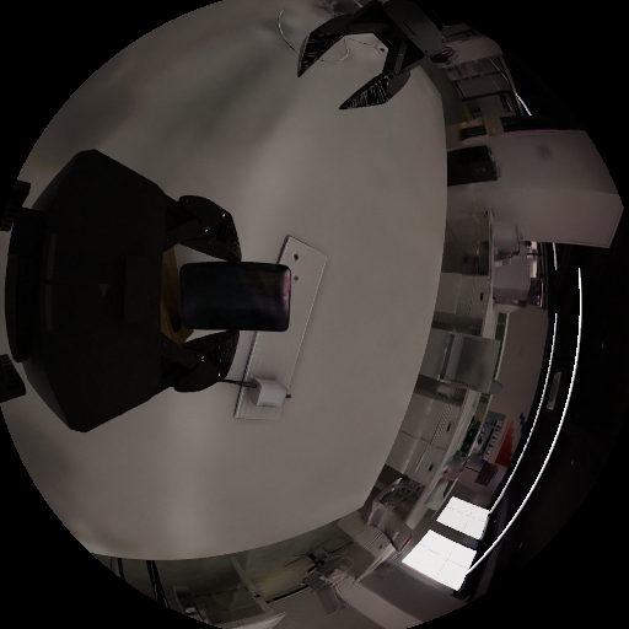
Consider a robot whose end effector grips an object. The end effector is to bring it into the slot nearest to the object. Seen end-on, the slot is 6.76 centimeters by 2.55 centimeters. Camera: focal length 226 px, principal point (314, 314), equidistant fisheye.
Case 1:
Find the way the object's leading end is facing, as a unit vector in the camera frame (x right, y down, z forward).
[-0.99, -0.03, -0.17]
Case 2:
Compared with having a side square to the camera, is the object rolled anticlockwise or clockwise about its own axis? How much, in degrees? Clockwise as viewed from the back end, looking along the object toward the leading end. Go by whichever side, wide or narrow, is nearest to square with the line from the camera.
anticlockwise, 10°
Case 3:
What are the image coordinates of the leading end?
(181, 295)
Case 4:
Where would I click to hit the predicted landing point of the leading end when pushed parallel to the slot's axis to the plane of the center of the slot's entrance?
(169, 298)
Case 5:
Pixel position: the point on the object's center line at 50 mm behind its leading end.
(231, 296)
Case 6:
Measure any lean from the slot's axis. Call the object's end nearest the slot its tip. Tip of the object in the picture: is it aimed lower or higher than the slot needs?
higher
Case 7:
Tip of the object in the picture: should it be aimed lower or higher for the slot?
lower
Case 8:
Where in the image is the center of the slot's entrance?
(169, 297)
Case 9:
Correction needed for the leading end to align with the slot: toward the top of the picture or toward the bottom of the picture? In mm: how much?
up, 0.7 mm
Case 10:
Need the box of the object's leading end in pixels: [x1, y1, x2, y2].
[178, 266, 185, 323]
